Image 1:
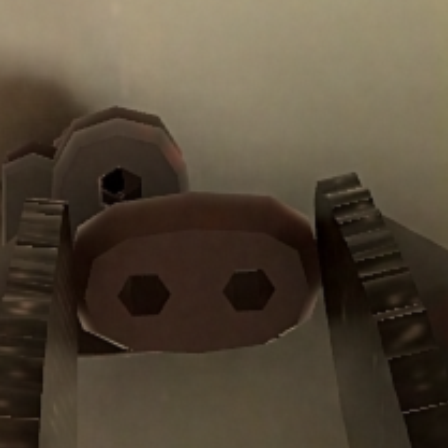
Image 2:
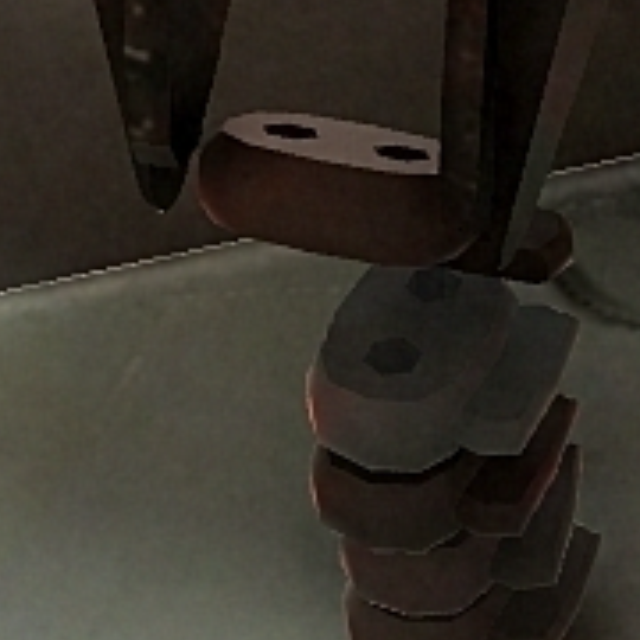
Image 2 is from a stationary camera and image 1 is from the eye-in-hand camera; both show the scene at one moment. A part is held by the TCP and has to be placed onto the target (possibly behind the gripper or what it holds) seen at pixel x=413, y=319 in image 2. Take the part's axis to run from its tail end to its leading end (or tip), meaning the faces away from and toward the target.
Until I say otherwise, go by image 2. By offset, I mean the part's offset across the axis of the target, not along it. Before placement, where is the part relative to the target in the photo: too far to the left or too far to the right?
It's too far to the left.

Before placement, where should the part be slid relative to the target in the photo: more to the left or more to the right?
It should be slid more to the right.

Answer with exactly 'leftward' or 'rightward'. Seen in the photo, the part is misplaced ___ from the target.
leftward

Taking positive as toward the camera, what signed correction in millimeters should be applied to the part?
+3.6 mm

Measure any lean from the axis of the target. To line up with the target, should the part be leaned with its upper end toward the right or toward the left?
Its upper end should be leaned toward the left.

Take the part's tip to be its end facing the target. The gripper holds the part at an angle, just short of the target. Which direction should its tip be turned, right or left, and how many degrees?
Right, 9 degrees

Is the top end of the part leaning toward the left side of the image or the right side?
Right side

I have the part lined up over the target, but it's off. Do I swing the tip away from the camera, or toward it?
Away from the camera.
